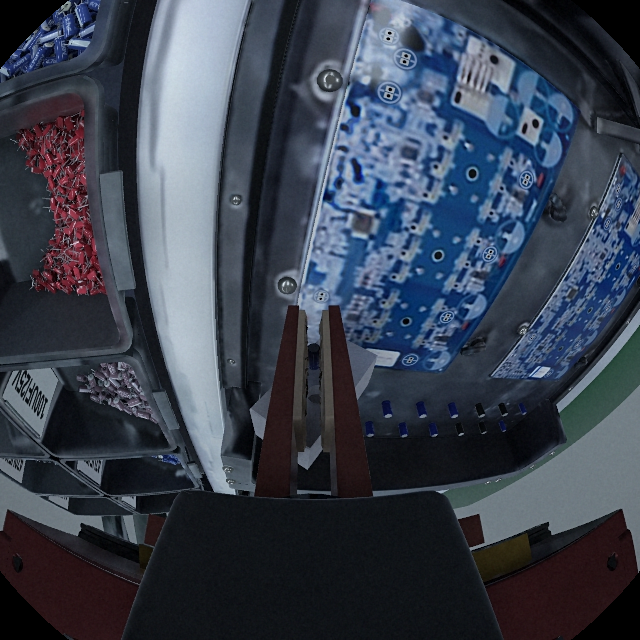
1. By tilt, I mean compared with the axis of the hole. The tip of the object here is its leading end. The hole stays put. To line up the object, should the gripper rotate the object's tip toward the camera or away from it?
Rotate the tip 5° toward the camera.

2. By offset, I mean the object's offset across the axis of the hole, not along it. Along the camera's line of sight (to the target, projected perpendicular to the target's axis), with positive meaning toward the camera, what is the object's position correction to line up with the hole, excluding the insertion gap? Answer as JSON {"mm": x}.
{"mm": 6.0}

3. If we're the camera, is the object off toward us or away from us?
away from us

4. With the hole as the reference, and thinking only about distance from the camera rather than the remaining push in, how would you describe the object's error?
Further from the camera than the target

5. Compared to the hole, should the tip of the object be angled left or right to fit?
Left.

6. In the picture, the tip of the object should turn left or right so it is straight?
left

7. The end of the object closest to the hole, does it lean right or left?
It leans right.

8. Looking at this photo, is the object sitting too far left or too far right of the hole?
It's sitting too far left.
